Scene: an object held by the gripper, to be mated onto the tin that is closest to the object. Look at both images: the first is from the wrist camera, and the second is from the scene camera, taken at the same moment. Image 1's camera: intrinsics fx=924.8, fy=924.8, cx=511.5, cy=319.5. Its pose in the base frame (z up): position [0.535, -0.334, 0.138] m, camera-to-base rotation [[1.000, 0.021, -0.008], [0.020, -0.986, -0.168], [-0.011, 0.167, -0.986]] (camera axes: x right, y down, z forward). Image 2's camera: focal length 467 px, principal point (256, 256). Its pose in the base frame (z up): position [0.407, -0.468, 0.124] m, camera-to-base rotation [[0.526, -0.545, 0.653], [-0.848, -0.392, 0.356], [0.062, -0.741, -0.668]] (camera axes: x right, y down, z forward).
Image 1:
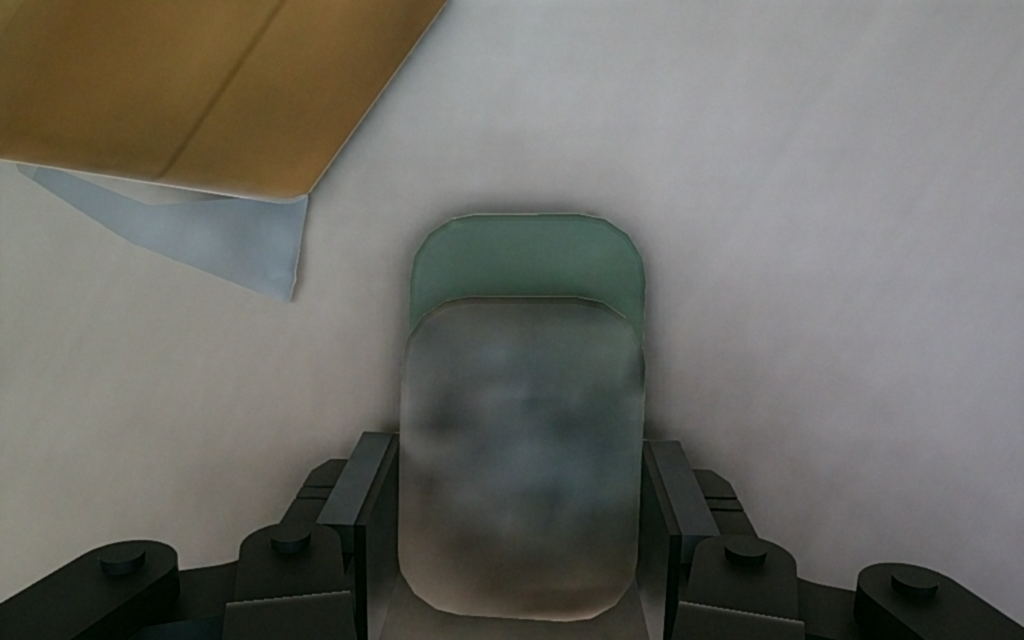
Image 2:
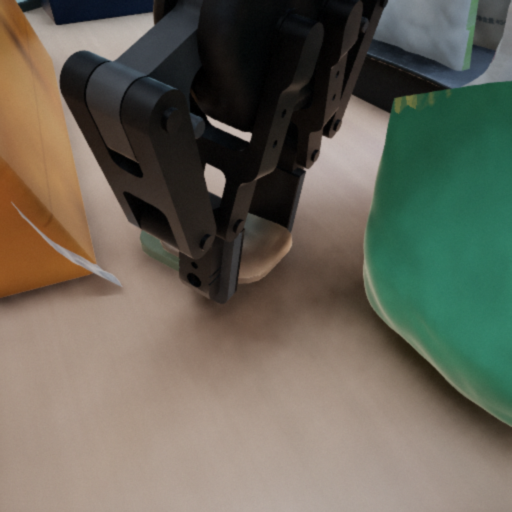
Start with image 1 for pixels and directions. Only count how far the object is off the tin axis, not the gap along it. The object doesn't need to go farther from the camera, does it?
No, it doesn't.
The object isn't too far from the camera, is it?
Yes, it is.
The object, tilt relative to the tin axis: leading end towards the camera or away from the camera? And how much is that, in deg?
3° away
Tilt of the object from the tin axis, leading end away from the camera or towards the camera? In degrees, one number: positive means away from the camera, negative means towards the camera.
3
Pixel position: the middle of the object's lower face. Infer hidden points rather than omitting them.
(519, 456)
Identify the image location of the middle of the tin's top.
(524, 374)
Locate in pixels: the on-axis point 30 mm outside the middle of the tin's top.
(524, 425)
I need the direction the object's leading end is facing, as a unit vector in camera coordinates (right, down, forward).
[0.02, -0.11, 0.99]
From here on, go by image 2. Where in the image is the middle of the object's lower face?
(225, 242)
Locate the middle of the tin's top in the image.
(202, 237)
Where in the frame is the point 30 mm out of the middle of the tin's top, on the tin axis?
(201, 180)
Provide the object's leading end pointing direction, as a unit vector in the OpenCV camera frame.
[-0.01, 0.76, 0.65]
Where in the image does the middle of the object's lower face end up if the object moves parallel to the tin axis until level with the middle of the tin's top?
(225, 249)
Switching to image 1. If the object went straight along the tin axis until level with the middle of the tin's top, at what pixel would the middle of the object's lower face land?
(519, 448)
